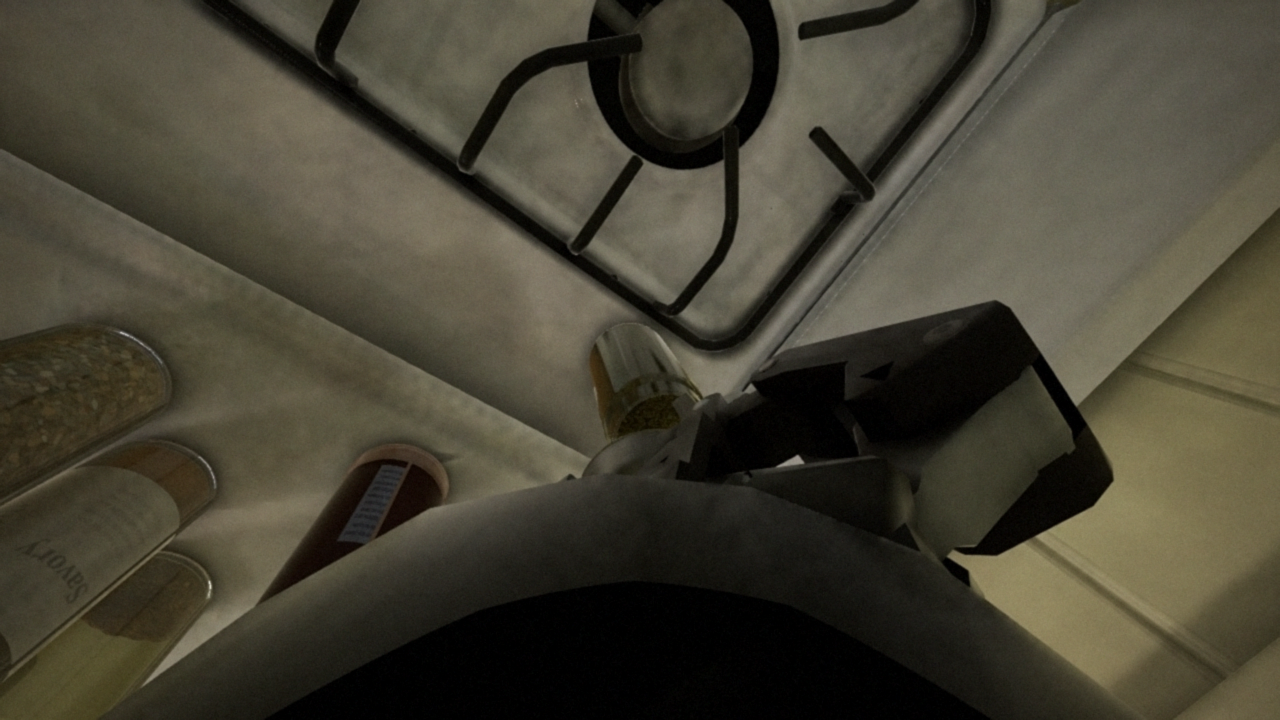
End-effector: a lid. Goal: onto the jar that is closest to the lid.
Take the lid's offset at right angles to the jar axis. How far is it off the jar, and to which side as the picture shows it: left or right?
11.4 mm to the left

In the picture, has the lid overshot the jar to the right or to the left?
It has overshot to the left.

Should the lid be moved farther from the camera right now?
Yes

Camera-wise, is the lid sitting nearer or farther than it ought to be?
nearer
